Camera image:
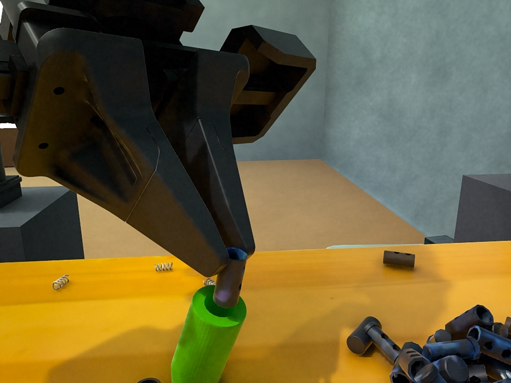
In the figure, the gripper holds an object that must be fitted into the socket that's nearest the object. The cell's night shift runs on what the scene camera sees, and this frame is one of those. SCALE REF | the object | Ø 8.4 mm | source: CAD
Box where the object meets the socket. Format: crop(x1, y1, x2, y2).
crop(190, 250, 290, 350)
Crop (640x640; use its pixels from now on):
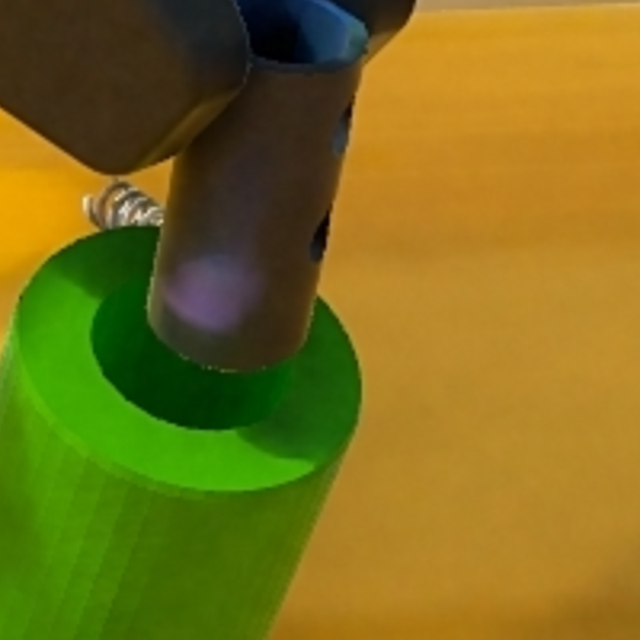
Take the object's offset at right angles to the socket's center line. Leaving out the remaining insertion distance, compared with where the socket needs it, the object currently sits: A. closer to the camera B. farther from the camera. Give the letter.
A
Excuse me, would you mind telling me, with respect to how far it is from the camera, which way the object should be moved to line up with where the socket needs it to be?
Farther from the camera
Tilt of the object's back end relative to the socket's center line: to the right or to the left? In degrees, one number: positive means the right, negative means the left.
-8
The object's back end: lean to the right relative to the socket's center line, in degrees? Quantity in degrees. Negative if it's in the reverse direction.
-8
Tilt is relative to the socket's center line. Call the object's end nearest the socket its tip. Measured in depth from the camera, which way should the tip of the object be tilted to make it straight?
Away from the camera
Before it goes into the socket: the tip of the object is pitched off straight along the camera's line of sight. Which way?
Toward the lens
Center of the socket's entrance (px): (192,350)
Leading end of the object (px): (226,323)
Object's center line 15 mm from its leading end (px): (274,79)
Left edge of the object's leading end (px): (147,303)
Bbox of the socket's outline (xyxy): [90, 275, 292, 430]
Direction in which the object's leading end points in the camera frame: [-0.18, 0.92, 0.36]
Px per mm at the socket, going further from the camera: 13.3
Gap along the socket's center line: 3.8 mm
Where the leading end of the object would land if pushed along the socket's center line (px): (206,376)
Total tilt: 9 degrees
